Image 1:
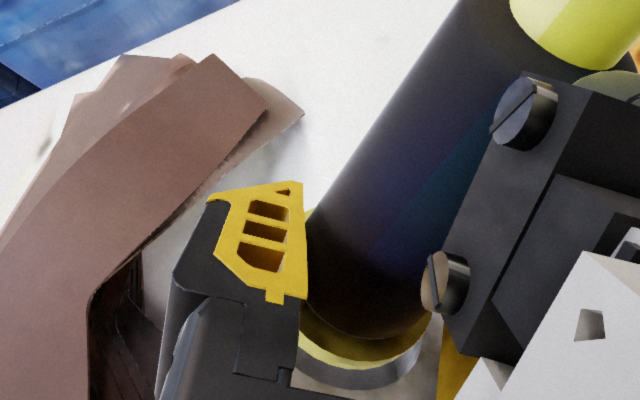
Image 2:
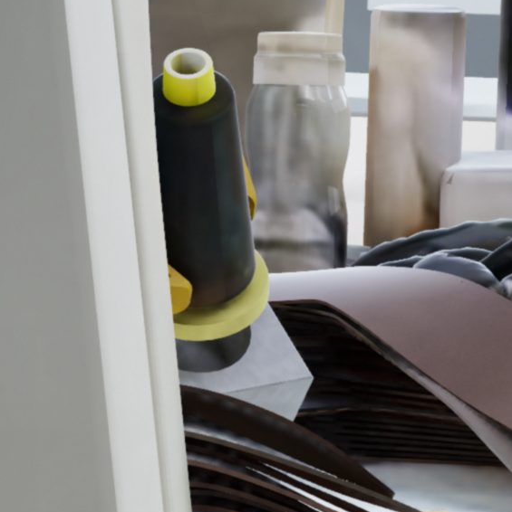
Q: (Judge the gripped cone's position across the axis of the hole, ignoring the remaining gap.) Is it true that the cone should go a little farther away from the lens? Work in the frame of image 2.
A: No

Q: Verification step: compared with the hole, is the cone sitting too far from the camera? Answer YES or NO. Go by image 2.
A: YES

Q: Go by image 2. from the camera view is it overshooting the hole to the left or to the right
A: to the right

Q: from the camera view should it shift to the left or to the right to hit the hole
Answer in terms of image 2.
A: to the left

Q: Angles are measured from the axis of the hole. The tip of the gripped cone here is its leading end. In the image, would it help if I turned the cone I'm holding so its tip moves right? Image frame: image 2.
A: No

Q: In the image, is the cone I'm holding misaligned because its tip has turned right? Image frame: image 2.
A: Yes
